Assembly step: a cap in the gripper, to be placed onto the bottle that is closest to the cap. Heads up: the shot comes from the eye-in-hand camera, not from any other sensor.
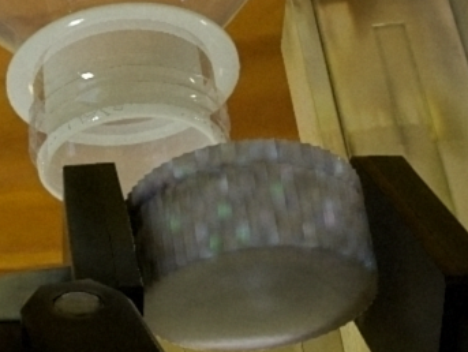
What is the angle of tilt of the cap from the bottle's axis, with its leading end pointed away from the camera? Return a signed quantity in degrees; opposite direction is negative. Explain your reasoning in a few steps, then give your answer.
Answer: If it were straight, the cap would be seen about 60° from end-on
It's seen about 60° from end-on
Its back end leans 60 - 60 = 0°
=> 0
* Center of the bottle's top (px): [132, 165]
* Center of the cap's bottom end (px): [239, 201]
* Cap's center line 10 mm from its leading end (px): [251, 270]
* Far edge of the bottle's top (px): [141, 212]
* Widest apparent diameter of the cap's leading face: 239 px
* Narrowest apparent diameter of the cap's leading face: 118 px
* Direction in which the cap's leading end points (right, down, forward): [-0.04, -0.82, 0.57]
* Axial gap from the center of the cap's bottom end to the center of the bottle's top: 6.2 mm
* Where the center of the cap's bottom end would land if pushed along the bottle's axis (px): [233, 161]
